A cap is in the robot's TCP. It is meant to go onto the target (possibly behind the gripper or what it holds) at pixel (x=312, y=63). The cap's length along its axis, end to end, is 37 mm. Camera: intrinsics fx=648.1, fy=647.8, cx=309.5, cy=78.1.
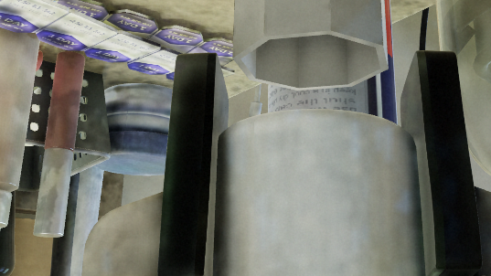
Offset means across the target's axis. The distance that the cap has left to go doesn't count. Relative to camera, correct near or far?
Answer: Far

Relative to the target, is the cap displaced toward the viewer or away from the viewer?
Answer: Toward the viewer

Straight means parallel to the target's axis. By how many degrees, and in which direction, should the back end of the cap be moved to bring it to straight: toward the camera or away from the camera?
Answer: 3.6°, away from the camera

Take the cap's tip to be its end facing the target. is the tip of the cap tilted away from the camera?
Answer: yes

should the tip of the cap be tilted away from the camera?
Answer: no
